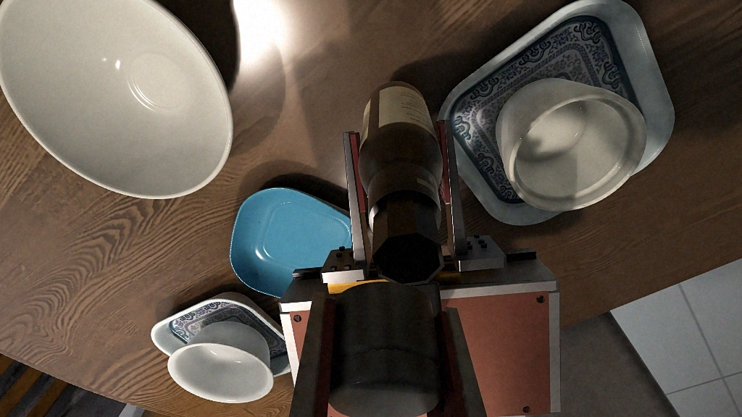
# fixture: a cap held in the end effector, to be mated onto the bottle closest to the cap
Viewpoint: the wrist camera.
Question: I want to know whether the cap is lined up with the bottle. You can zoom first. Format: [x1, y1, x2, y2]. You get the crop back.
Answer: [260, 137, 540, 417]
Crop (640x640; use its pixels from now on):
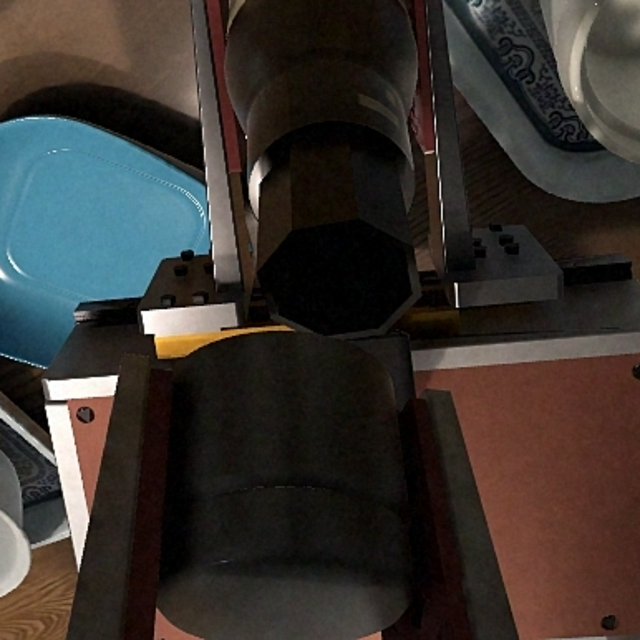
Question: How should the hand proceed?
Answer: Tilt the cap's rear end 10° toward the viewer, pivoting on its leading end. Shift the cap 9.7 mm to the right and 2.4 mm toward the viewer. Then slide it straight on.
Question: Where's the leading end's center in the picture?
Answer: (277,396)
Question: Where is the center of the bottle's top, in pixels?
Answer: (340,284)
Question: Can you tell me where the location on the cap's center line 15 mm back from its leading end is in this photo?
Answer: (280,505)
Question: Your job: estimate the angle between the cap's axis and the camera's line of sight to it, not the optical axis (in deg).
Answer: 60
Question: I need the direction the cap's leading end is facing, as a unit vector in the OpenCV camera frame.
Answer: [0.00, -0.70, 0.72]
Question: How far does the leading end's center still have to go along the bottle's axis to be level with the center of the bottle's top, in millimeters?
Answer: 19.5 mm
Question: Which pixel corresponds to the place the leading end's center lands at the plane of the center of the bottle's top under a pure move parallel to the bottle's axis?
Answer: (277,297)
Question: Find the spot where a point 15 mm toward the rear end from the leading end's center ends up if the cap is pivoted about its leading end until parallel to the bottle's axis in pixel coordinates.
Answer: (278,494)
